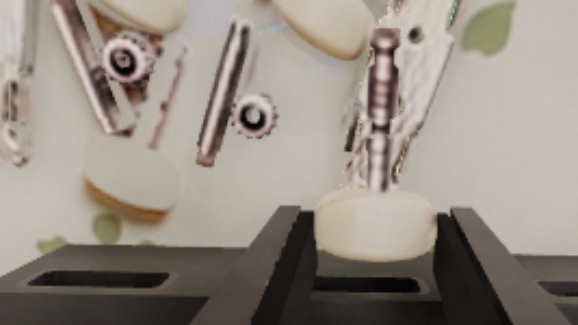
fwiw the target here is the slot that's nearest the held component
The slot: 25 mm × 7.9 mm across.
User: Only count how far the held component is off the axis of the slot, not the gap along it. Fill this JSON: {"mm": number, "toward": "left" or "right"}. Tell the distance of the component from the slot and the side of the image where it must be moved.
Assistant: {"mm": 3, "toward": "left"}
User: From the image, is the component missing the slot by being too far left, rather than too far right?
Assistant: No
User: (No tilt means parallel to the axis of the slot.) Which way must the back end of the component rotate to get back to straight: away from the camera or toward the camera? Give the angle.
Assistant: Away from the camera, 7°
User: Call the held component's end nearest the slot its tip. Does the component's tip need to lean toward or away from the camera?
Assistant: It needs to lean toward the camera.
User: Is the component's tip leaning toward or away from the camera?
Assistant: It's leaning away from the camera.
